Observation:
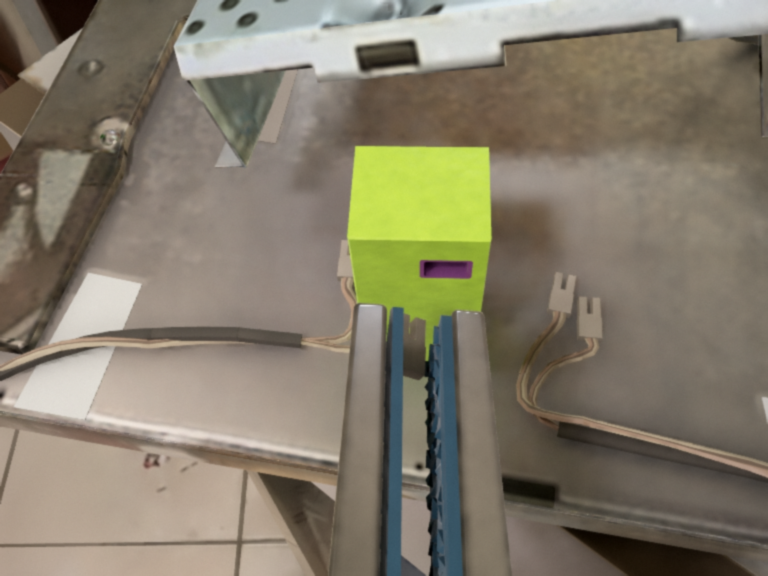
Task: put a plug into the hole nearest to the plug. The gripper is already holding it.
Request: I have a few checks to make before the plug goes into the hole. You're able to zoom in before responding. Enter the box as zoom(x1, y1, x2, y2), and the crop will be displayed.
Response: zoom(310, 220, 510, 420)
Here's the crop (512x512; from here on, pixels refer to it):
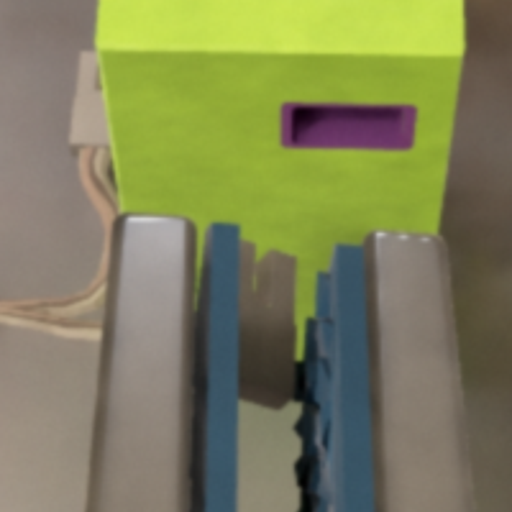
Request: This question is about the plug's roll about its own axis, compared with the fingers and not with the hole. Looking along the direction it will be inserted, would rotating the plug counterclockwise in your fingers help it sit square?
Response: Yes
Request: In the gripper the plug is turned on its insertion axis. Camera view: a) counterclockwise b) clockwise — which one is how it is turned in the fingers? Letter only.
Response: b
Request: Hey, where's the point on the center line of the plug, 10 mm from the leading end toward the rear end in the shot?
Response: [251, 358]
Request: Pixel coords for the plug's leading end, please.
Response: [256, 253]
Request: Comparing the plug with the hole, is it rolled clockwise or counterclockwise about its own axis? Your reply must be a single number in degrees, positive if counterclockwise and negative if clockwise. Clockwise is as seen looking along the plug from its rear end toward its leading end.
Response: -29
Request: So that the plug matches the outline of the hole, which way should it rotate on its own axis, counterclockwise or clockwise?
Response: counterclockwise
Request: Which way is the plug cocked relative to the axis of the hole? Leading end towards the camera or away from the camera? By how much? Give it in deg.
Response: 5° away
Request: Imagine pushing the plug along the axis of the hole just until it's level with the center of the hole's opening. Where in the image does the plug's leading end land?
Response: [260, 125]
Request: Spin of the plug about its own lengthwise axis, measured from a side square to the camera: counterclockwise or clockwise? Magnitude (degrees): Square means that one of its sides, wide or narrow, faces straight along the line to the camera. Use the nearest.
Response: 27° clockwise
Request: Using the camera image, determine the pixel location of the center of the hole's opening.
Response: [347, 126]
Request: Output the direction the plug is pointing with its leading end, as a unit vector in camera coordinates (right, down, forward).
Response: [0.06, -0.82, 0.58]
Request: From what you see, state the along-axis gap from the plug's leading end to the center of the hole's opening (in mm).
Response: 12
